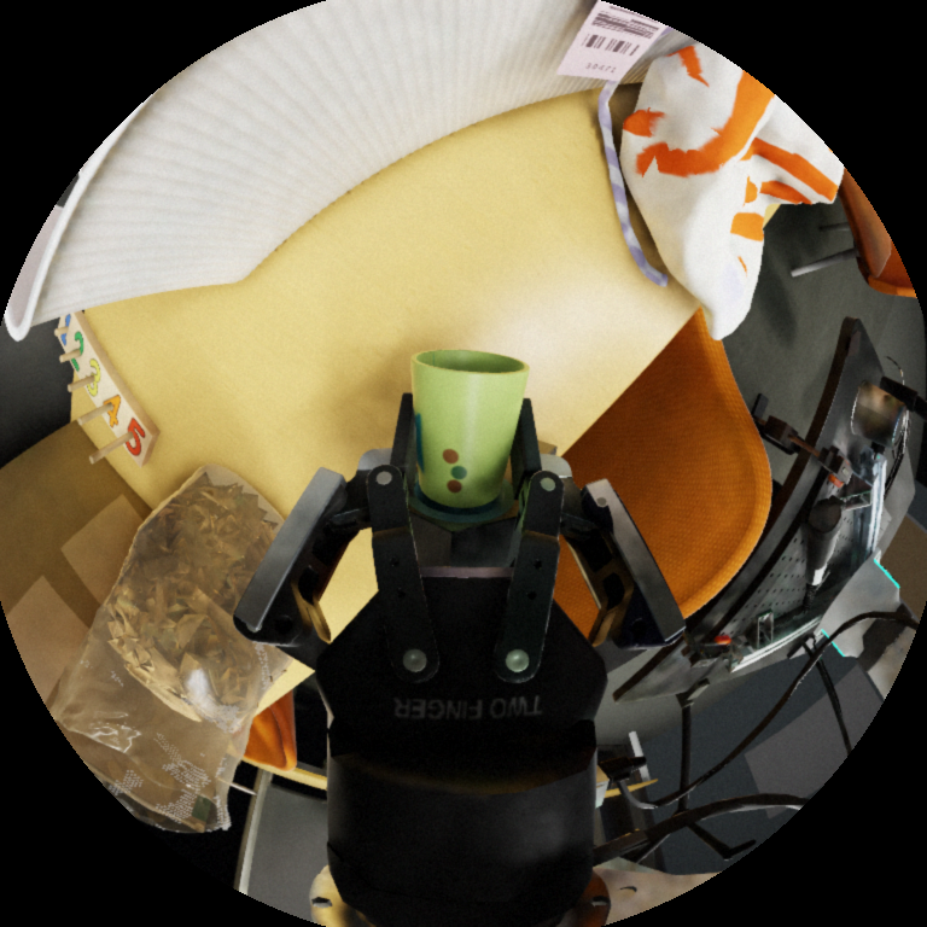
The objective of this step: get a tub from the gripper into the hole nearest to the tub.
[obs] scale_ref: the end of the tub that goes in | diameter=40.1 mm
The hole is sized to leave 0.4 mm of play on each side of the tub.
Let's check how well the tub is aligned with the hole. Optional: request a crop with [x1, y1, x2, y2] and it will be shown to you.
[300, 320, 590, 610]
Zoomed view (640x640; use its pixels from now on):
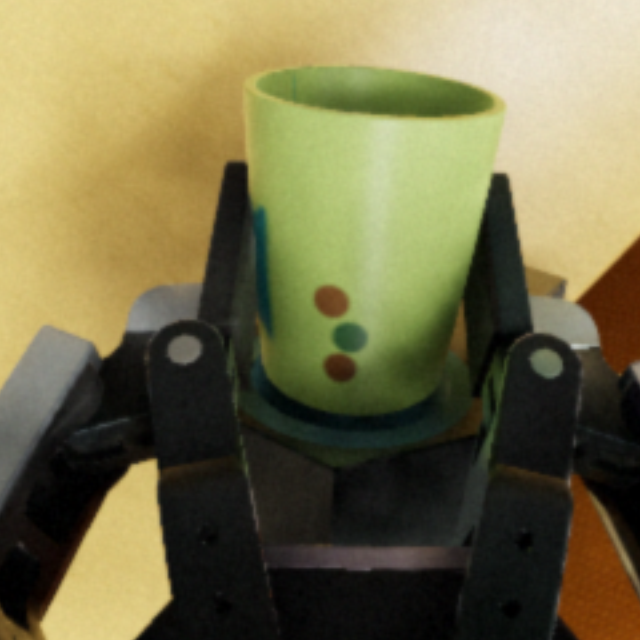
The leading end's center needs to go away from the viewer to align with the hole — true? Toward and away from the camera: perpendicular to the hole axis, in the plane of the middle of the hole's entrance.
Yes
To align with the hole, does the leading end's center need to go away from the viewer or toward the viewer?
Away
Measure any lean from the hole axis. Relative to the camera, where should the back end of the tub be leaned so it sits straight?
Away from the camera
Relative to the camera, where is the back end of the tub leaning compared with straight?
Toward the camera
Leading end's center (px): [352, 364]
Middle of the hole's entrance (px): [351, 374]
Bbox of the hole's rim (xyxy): [251, 328, 450, 431]
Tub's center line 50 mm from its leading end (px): [373, 118]
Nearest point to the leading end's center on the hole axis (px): [352, 359]
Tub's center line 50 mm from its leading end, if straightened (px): [371, 115]
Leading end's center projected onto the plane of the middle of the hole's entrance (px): [351, 379]
